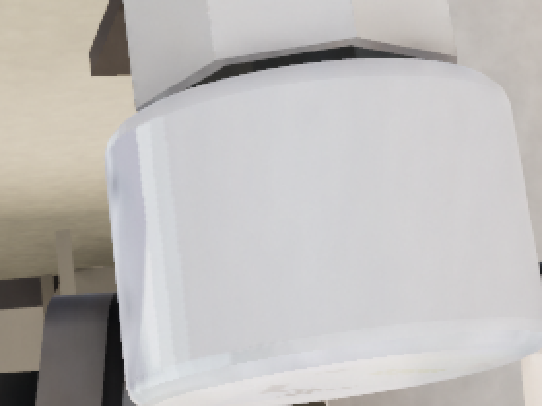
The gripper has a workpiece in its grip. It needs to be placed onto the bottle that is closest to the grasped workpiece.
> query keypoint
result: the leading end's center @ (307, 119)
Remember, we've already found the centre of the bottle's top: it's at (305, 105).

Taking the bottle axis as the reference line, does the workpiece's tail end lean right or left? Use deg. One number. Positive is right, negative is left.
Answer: 0
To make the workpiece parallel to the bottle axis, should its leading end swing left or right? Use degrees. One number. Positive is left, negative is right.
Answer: 0
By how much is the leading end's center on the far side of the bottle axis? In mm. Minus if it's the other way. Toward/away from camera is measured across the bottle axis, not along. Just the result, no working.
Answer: -0.2
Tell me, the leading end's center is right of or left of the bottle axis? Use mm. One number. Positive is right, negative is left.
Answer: 0.0
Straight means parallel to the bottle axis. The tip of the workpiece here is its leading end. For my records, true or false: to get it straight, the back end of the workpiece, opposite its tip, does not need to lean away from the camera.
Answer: True
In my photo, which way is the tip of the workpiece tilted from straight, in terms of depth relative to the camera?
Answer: Toward the camera
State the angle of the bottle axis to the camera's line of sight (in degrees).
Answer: 71
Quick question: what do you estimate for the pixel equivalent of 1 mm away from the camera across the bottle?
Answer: 3.9
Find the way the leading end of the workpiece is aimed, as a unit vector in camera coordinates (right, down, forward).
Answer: [-0.15, -0.95, 0.26]
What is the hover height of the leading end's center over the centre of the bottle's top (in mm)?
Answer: 1.3
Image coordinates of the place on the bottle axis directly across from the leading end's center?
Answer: (307, 119)
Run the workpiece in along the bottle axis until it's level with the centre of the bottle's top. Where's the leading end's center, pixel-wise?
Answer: (305, 104)
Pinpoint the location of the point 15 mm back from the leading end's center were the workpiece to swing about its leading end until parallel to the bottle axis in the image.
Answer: (332, 298)
